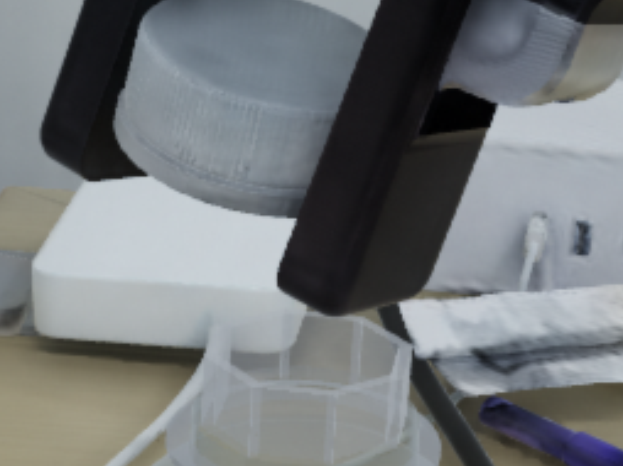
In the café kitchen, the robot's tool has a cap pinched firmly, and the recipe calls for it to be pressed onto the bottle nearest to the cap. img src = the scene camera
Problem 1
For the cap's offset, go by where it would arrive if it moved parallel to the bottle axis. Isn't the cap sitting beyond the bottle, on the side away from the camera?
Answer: No
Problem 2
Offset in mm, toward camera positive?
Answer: 4 mm
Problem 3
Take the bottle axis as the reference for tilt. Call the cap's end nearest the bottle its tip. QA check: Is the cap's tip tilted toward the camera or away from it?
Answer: The tip is tilted 8° away from the camera.
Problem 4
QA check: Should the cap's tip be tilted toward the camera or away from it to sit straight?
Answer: The tip should be tilted 8° toward the camera.
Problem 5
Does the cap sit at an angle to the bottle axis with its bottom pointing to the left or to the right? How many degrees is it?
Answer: Left, 9 deg
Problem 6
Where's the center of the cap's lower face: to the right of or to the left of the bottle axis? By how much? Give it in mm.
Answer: Left, 8 mm
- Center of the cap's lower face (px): (250, 147)
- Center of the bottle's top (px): (309, 350)
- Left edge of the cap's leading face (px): (113, 121)
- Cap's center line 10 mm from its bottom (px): (269, 63)
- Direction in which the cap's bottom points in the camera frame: [-0.24, 0.86, 0.45]
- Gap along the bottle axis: 25 mm
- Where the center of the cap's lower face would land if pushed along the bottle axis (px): (239, 363)
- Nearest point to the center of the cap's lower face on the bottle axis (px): (322, 138)
